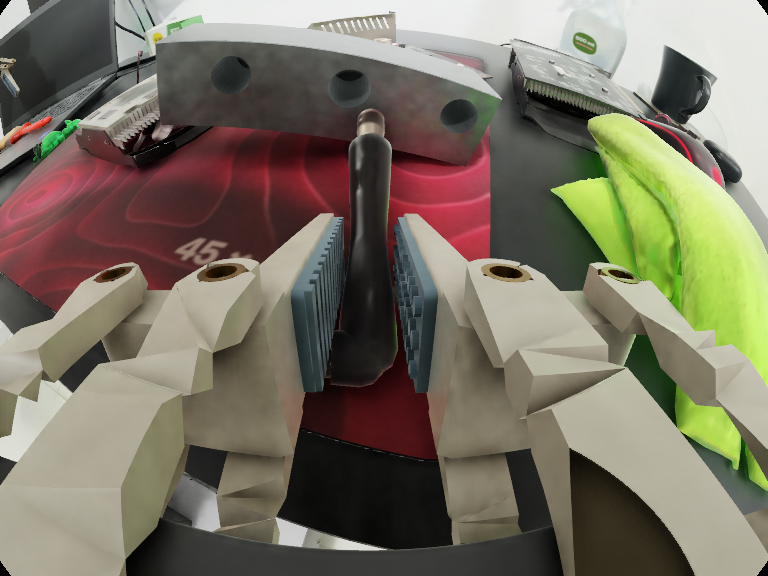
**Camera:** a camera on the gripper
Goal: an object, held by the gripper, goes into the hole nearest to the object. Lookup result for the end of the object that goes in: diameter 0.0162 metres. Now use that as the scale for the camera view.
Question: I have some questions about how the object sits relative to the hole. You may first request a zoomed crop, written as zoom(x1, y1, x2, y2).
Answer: zoom(300, 50, 470, 220)
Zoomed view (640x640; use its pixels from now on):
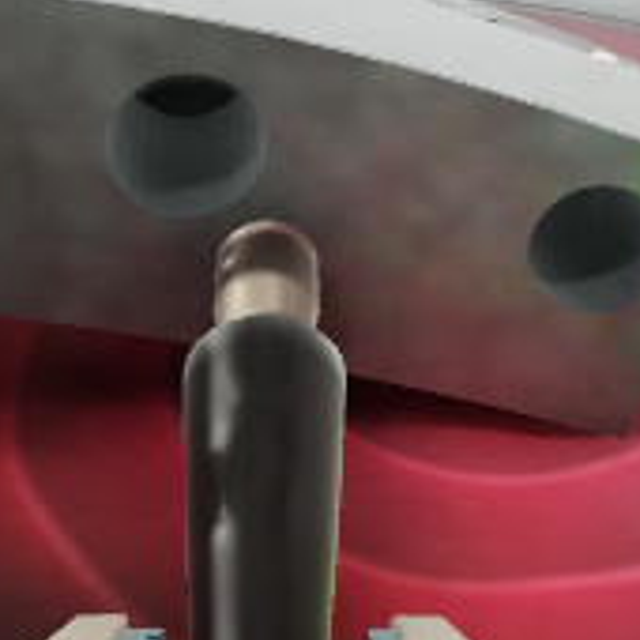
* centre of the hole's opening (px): (185, 147)
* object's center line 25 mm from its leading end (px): (262, 387)
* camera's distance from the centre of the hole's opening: 14.3 cm

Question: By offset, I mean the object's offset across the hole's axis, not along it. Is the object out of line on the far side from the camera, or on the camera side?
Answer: On the far side from the camera, 13.0 mm.

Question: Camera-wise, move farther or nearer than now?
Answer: Nearer
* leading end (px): (267, 252)

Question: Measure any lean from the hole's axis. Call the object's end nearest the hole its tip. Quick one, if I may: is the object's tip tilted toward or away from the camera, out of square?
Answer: Toward

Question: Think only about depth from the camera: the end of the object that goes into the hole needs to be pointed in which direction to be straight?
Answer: Away from the camera
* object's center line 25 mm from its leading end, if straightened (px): (281, 357)

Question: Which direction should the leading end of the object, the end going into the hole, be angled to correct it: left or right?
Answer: left
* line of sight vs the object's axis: 33°
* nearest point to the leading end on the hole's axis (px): (185, 155)
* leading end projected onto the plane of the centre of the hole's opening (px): (266, 243)
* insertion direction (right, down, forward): [-0.08, -0.82, 0.57]
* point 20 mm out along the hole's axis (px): (185, 214)
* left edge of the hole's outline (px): (104, 155)

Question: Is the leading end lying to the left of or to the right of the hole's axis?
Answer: right
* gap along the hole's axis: 0.27 cm
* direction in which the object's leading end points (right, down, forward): [0.00, -0.89, 0.45]
